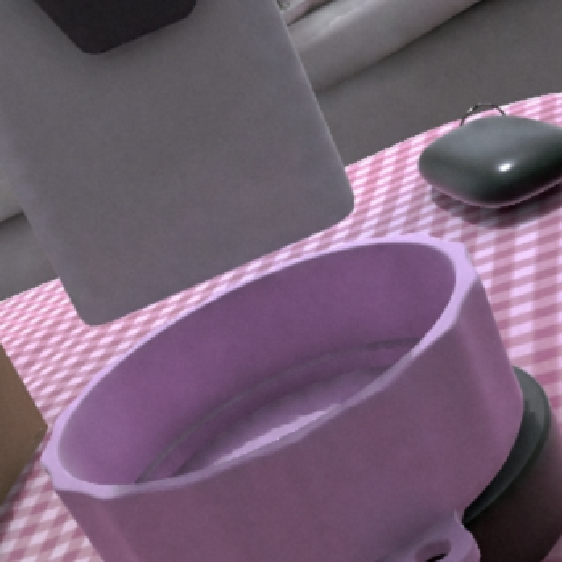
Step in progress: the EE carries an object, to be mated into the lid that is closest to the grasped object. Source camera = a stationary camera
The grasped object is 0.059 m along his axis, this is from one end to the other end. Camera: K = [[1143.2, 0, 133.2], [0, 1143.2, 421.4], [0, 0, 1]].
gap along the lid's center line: 15.8 mm
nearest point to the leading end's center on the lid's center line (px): (200, 261)
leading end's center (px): (218, 251)
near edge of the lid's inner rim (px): (285, 437)

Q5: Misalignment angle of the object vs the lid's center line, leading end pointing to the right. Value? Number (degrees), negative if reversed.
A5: -1.1

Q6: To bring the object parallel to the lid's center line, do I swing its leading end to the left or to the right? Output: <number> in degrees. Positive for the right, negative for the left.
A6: 1.1
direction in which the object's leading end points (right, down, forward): [0.44, 0.82, 0.36]
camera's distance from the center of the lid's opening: 16.8 cm
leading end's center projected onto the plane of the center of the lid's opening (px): (264, 345)

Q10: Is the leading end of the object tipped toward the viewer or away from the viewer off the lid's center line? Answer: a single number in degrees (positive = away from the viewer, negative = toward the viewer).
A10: 0.5

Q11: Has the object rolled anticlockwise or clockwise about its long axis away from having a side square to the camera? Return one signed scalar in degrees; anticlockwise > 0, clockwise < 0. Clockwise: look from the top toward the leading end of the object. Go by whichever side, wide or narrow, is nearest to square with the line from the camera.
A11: -8.0
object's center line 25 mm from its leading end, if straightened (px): (138, 88)
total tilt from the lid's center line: 1.2°
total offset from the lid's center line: 3.0 mm
